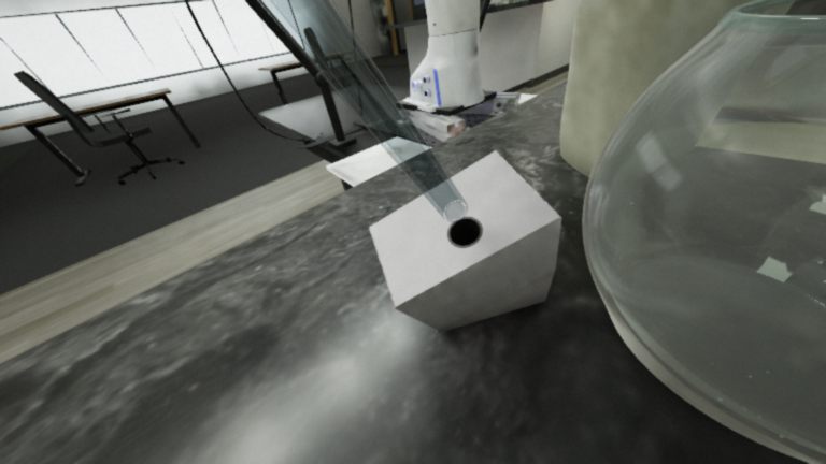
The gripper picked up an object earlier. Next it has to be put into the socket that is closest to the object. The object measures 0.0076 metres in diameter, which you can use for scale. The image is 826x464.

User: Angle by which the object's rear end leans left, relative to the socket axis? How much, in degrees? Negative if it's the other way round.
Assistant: 6

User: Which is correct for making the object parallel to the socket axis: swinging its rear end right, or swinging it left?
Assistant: right

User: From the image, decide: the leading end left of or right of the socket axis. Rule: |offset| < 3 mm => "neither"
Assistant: neither
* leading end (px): (455, 211)
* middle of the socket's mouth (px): (464, 231)
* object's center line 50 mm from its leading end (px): (320, 31)
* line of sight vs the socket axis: 31°
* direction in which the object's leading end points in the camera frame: [0.50, 0.44, 0.75]
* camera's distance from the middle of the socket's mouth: 8.4 cm
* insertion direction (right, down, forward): [0.40, 0.47, 0.79]
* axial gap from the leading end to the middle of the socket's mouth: 0.012 m
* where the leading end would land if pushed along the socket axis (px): (465, 231)
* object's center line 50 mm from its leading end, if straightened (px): (353, 7)
